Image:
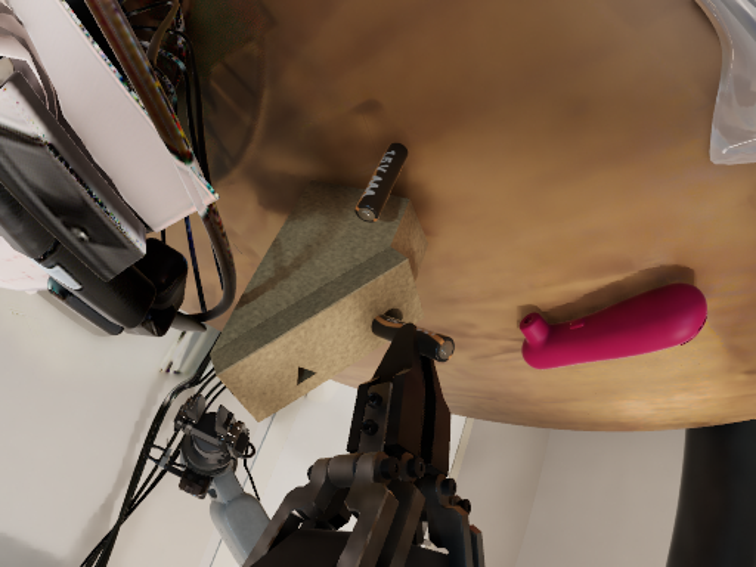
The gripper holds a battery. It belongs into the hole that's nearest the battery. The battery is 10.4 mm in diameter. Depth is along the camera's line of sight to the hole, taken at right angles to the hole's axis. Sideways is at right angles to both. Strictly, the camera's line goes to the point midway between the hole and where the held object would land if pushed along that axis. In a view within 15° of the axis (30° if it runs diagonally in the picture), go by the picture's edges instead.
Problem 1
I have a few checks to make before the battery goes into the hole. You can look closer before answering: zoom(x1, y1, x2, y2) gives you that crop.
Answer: zoom(330, 260, 480, 410)
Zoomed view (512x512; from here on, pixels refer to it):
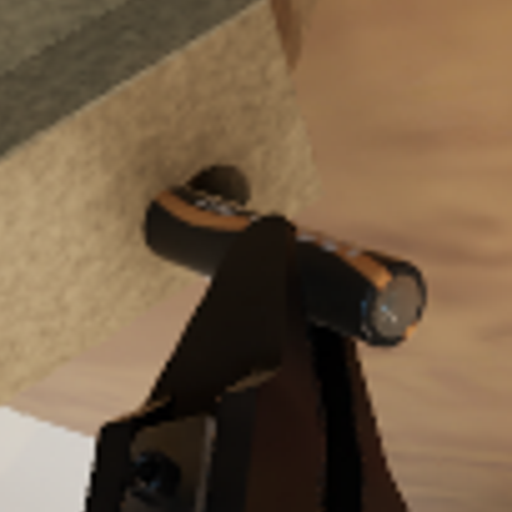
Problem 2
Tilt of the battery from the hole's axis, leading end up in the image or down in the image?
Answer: down
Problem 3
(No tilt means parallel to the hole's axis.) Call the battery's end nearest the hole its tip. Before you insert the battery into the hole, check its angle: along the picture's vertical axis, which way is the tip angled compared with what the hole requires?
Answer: Down
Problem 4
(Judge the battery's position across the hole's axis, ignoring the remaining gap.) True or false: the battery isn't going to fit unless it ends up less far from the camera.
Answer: False
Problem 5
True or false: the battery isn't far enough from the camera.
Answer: True
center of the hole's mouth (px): [210, 204]
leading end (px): [170, 221]
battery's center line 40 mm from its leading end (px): [375, 298]
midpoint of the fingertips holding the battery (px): [289, 228]
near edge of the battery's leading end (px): [147, 201]
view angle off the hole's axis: 46°
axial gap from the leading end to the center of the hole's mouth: 3 mm
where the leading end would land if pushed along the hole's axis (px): [159, 211]
